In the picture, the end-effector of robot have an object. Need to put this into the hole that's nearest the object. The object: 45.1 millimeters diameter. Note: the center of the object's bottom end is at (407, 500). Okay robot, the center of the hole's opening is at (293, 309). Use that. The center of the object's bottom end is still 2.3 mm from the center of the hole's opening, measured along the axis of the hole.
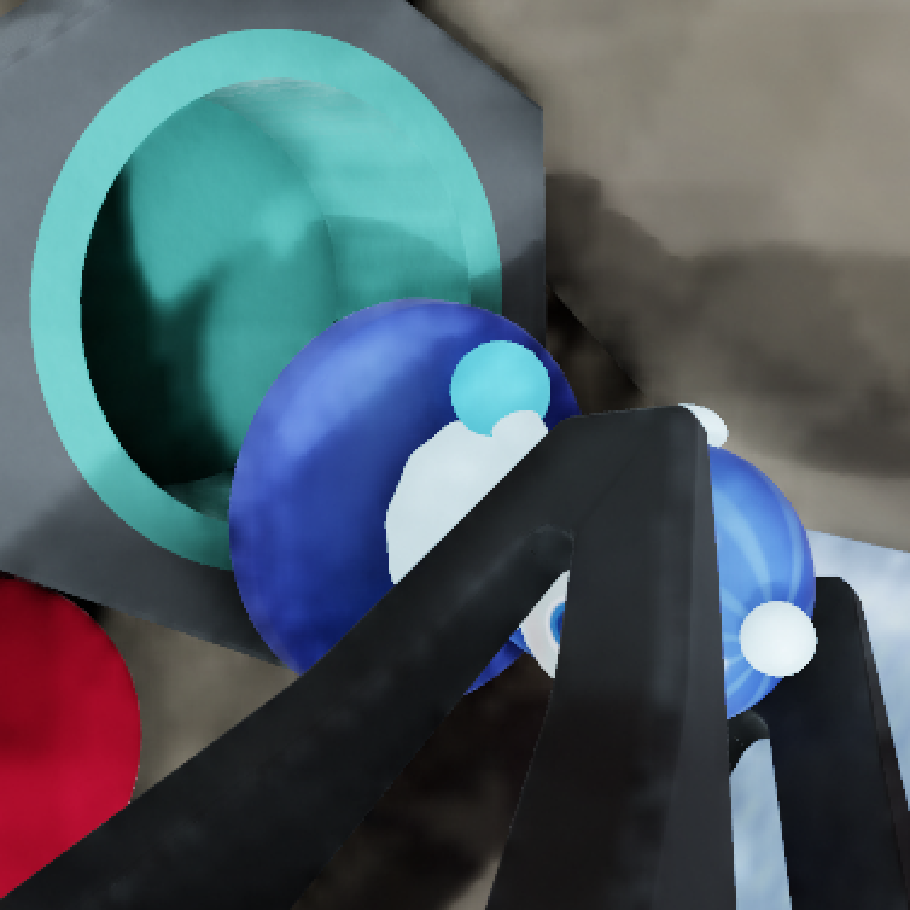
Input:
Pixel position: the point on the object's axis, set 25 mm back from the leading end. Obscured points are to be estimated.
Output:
(554, 547)
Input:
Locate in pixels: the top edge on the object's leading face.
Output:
(452, 302)
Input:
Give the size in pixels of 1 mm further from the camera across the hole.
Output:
8.3
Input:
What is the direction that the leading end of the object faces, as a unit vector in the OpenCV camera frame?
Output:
[-0.61, -0.16, 0.77]
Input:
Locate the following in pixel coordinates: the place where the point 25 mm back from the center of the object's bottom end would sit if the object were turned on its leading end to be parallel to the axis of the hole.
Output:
(555, 544)
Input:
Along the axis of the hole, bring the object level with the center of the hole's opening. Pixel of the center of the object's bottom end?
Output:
(395, 497)
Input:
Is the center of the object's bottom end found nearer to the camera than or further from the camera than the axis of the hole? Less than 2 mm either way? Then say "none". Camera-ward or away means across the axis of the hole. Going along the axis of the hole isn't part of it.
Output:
Further
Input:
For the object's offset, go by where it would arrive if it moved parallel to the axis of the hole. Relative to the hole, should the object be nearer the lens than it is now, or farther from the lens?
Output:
Nearer
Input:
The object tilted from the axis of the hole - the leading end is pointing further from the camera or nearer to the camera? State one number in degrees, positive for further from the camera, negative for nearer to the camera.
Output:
0.0
